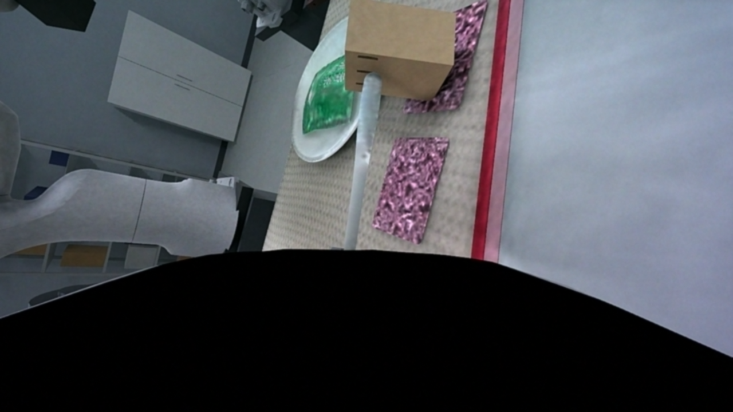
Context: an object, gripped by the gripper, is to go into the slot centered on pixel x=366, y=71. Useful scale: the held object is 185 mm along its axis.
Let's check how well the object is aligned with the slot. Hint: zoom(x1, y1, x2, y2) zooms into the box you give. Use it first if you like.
zoom(310, 20, 440, 150)
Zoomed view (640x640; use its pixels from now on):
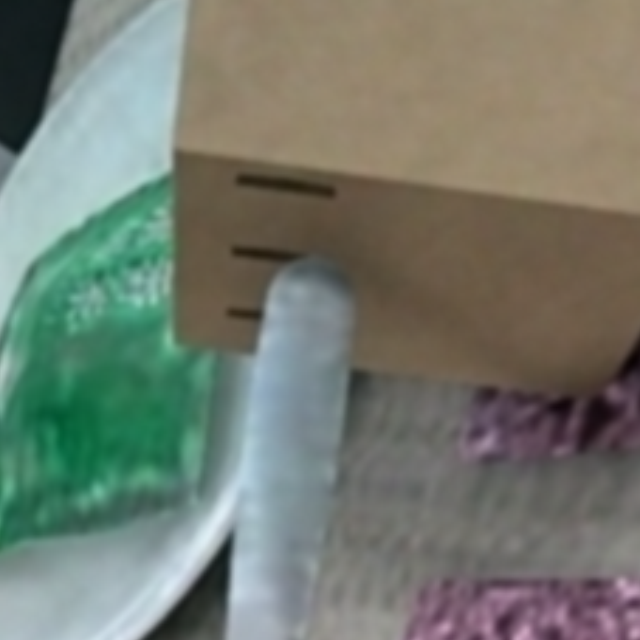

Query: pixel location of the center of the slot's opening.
(277, 255)

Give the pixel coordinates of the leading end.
(317, 260)

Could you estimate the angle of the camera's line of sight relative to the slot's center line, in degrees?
54°

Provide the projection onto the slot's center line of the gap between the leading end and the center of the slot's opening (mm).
5.7 mm

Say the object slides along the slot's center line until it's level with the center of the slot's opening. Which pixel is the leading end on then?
(321, 224)

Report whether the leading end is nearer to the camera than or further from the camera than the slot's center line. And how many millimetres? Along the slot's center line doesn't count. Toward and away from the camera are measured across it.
Nearer, 8.1 mm

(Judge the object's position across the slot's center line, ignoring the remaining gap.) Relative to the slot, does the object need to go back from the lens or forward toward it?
Back from the lens, 8.1 mm.

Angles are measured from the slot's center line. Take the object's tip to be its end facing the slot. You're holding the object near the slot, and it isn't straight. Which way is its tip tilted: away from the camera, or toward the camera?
away

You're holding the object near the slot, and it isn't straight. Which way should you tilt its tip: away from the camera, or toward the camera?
toward

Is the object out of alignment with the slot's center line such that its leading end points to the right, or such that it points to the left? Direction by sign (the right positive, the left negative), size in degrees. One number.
2

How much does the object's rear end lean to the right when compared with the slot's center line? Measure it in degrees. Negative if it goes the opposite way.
-2
